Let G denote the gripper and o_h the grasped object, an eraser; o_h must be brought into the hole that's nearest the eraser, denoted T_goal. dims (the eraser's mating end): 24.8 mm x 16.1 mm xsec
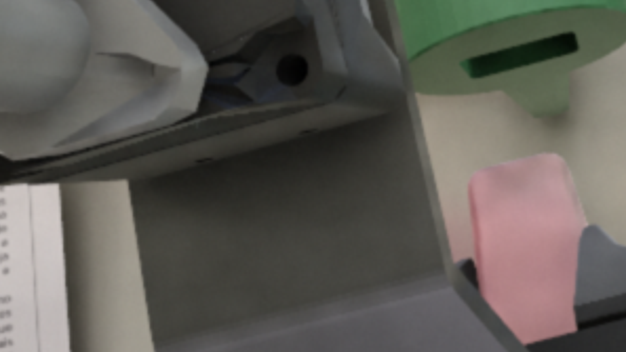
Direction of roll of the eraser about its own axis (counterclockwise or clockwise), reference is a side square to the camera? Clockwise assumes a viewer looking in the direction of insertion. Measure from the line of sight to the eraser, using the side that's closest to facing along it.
Counterclockwise
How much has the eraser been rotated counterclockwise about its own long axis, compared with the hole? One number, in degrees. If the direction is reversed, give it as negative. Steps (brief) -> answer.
Across its leading end, its midline runs from [473, 174] to [558, 152]
Matched to the hole, that would run from [473, 174] to [557, 152]
So it's rolled about 2° clockwise
So: -2
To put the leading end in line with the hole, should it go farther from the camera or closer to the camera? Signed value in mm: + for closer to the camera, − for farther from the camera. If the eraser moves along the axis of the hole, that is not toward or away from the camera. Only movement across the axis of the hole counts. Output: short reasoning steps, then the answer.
Leading end at [515, 163], hole at [521, 56]
Gap along the axis ≈ 24.2 mm
Pushed straight in, it lands at [492, 62]
Its miss has a component of 0.7 px closer to the camera
Scale that way ≈ 1.16 px/mm
Offset = 0.7 / 1.16 = 0.6 mm
So: -0.6
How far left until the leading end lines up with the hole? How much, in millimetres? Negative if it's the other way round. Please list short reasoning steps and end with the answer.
Leading end at [515, 163], hole at [521, 56]
Gap along the axis ≈ 24.2 mm
Pushed straight in, it lands at [492, 62]
Its miss has a component of 29.5 px left
Scale that way ≈ 4.25 px/mm
Offset = 29.5 / 4.25 = 6.9 mm
So: -6.9
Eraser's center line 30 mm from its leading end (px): [547, 300]
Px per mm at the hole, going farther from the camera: 1.2
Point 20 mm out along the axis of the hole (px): [541, 138]
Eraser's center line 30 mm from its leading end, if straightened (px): [547, 300]
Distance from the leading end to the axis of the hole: 7.0 mm
